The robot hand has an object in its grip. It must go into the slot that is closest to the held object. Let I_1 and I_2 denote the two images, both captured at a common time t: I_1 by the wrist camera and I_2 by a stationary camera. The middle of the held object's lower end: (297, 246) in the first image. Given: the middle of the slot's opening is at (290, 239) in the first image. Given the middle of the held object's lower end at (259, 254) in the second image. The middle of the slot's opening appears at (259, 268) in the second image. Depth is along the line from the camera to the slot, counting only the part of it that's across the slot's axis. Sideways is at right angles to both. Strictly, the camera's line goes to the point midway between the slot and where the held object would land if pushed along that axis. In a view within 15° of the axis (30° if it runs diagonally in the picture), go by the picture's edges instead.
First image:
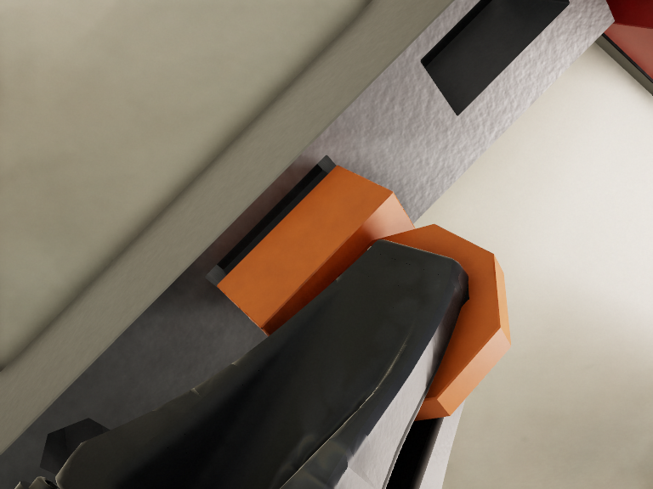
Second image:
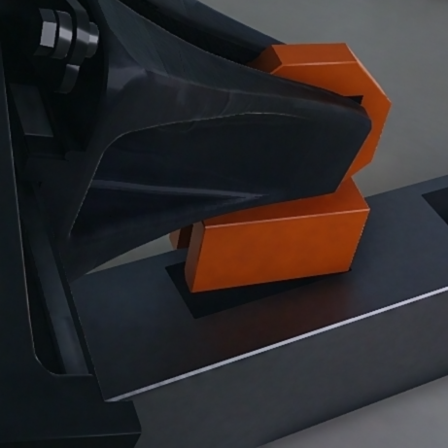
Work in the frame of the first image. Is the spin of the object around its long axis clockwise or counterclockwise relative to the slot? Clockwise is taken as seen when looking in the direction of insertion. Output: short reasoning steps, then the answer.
Across its leading end, its midline runs from (237, 306) to (354, 189)
Matched to the slot, that would run from (242, 310) to (350, 184)
So it's rolled about 5° clockwise
Final answer: Clockwise

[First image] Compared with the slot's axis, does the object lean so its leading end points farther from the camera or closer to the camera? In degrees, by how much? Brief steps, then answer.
If it were straight, the object would be seen about 33° from end-on
It's seen about 40° from end-on
Its back end leans 40 - 33 = 7° farther from the camera, so its leading end points closer to the camera
Final answer: 7° closer

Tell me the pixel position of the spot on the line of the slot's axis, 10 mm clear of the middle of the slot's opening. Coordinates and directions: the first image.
(305, 255)

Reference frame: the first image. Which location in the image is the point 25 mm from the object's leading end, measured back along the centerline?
(358, 290)

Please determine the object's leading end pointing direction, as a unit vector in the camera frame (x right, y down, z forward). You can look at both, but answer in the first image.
[-0.55, -0.36, 0.75]

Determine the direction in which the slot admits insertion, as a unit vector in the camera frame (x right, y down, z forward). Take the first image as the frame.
[-0.41, -0.39, 0.83]

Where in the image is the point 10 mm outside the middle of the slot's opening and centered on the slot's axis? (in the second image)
(260, 237)

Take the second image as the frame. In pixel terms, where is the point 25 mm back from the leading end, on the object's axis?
(280, 177)

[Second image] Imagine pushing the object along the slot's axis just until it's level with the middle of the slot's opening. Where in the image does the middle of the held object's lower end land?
(259, 269)

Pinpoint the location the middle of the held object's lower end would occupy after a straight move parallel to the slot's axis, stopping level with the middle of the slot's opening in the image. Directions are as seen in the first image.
(290, 239)
